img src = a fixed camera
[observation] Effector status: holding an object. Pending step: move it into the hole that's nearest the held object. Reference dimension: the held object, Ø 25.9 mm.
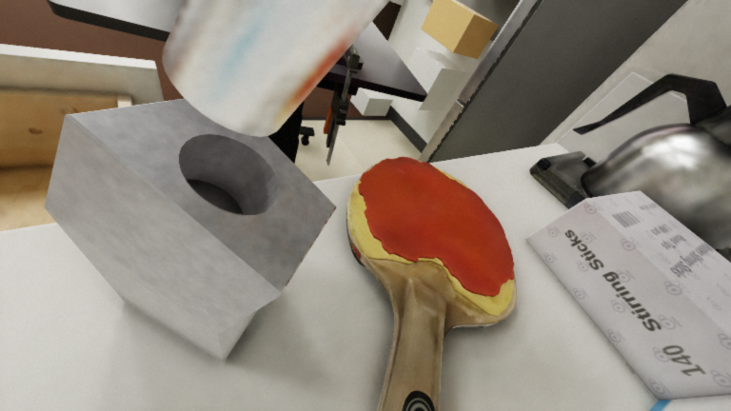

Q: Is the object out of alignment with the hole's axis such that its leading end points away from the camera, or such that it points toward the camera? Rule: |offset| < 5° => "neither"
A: neither
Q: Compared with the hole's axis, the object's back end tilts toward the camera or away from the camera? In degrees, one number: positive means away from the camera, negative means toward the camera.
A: 0.1
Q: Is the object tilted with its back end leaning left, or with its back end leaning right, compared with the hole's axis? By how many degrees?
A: 0.5° right
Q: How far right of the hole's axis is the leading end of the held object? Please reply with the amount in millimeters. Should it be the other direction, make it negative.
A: -11.9
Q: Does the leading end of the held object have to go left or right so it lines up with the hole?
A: Right
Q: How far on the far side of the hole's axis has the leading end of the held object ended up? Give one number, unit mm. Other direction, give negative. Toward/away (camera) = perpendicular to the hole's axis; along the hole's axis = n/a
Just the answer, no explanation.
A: 0.5
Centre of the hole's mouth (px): (236, 173)
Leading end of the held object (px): (227, 95)
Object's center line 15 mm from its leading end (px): (261, 43)
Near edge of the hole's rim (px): (216, 206)
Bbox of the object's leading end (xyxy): [159, 48, 277, 140]
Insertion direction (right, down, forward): [-0.72, 0.52, 0.47]
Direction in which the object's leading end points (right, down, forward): [-0.72, 0.51, 0.46]
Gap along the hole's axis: 19.5 mm
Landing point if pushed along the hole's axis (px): (194, 147)
